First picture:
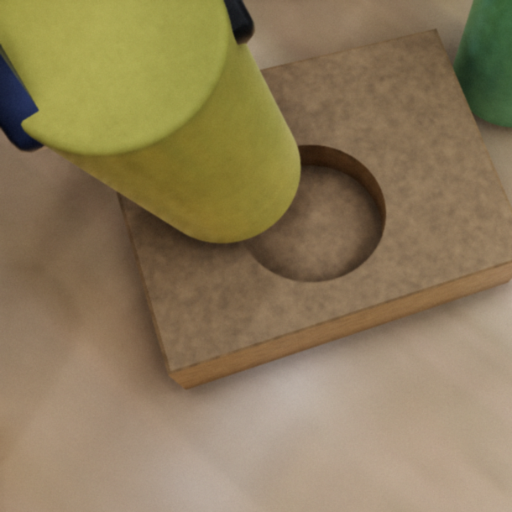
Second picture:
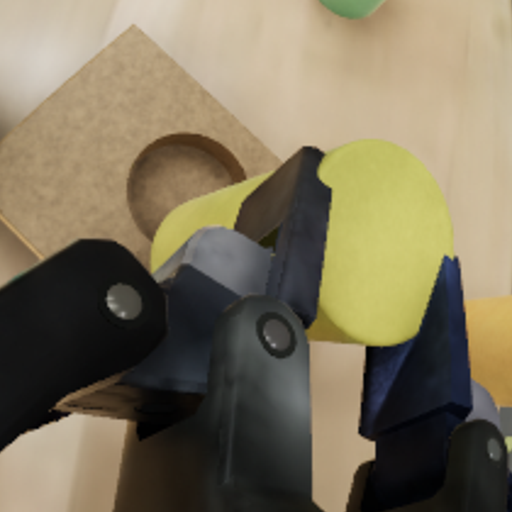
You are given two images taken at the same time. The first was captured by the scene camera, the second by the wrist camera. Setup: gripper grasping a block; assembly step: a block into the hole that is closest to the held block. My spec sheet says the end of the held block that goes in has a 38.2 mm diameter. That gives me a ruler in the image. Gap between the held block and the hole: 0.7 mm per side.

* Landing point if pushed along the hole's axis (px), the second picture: (204, 265)
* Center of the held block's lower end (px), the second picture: (210, 262)
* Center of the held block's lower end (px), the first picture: (226, 171)
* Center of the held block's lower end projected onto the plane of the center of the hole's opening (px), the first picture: (229, 184)
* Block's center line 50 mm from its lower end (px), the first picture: (156, 94)
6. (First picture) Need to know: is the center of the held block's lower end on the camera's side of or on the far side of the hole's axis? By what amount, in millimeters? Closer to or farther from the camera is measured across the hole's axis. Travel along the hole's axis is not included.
Far side, 10.5 mm
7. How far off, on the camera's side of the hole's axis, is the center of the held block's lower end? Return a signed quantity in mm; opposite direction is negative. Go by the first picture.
-10.5
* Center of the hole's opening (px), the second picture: (189, 193)
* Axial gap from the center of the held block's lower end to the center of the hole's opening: 8.2 mm
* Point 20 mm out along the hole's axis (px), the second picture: (205, 177)
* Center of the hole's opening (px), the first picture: (312, 211)
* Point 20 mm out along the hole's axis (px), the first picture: (312, 180)
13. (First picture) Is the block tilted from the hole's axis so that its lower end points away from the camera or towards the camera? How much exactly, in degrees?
Away, 7°
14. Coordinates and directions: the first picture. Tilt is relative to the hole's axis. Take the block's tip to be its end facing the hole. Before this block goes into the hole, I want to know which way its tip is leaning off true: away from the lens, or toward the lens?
Away from the lens
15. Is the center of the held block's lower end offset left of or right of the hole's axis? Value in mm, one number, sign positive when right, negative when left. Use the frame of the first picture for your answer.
-20.3
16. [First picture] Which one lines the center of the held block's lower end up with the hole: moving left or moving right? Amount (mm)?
Right, 20.3 mm
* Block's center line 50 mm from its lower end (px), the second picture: (312, 252)
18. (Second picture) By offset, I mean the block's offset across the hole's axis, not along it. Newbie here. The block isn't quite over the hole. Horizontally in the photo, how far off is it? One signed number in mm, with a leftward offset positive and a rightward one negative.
-4.9 mm
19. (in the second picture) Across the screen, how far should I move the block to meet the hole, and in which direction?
4.9 mm to the left
